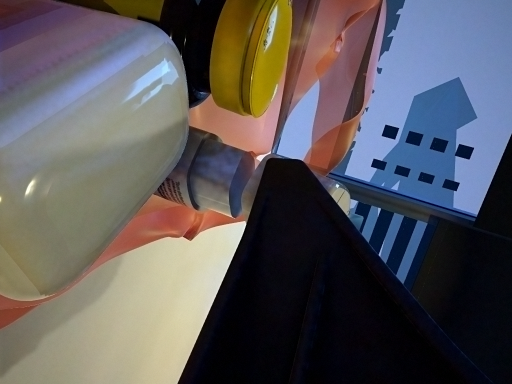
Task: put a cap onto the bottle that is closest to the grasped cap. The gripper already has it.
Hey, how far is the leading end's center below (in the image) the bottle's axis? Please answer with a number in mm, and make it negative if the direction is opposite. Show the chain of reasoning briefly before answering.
Leading end at (271, 198), bottle at (243, 187)
Gap along the axis ≈ 12.5 mm
Pushed straight on, it lands at (241, 188)
Its miss has a component of 1.4 px down in the image
Scale that way ≈ 2.48 px/mm
Offset = 1.4 / 2.48 = 0.6 mm
So: 0.6
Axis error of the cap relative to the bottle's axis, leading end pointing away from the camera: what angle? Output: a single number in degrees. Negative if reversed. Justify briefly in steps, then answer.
If it were straight, the cap would be seen about 82° from end-on
It's seen about 66° from end-on
Its tail end leans 82 - 66 = 16° towards the camera, so its leading end points away from the camera
So: 16
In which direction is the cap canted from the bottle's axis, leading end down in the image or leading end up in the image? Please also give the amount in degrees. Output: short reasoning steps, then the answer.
Leading end at (271, 198)
10 mm back along its center line: (292, 208)
If it were straight, that would be at (295, 206)
The difference has a component of 2.8 px down in the image
At about 2.6 px/mm, that's 2.8 / 2.6 = 1.1 mm
Its tail end leans asin(1.1 / 10) = 6° that way, so its leading end points up in the image
So: Up, 6 deg
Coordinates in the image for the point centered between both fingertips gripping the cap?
(298, 186)
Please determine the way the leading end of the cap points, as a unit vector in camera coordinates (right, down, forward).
[-0.80, -0.39, 0.46]
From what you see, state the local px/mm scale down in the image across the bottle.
2.5
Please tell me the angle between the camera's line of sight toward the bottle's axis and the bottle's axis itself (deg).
77 deg
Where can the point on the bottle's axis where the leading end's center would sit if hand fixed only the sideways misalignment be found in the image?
(272, 197)
